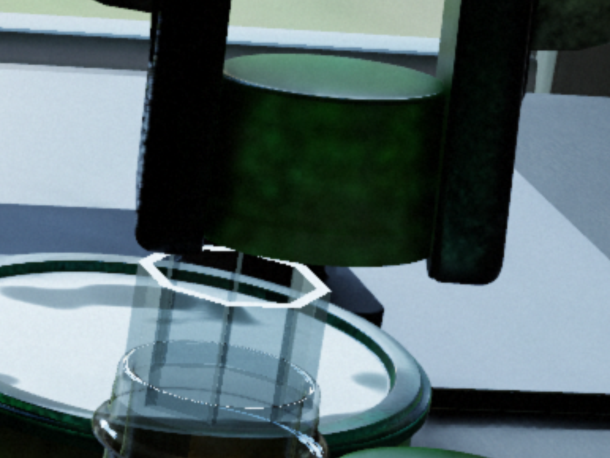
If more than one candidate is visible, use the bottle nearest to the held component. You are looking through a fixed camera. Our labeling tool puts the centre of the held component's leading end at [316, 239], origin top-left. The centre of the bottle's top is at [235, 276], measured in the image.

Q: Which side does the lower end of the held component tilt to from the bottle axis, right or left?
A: Right
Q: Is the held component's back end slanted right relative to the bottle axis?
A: No
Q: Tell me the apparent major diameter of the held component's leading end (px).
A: 242 px
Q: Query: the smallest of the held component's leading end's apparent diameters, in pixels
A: 52 px
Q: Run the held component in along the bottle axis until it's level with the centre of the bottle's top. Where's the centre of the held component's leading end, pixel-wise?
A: [310, 278]
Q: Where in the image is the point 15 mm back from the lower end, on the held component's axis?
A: [329, 101]
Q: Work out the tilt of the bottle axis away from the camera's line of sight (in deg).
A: 72 degrees
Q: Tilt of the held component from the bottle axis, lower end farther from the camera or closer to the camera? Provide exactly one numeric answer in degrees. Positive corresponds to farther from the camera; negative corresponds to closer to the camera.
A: -5
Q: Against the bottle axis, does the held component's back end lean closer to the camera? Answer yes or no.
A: No
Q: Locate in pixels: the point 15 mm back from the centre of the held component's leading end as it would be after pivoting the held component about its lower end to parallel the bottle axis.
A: [337, 105]
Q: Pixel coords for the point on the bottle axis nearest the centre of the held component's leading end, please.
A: [241, 236]
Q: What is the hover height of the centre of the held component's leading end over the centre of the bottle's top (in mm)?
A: 4.5 mm
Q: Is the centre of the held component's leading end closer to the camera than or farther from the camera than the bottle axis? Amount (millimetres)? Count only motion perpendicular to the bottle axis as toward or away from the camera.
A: Farther, 3.2 mm
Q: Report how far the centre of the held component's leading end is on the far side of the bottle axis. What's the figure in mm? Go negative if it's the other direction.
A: 3.2
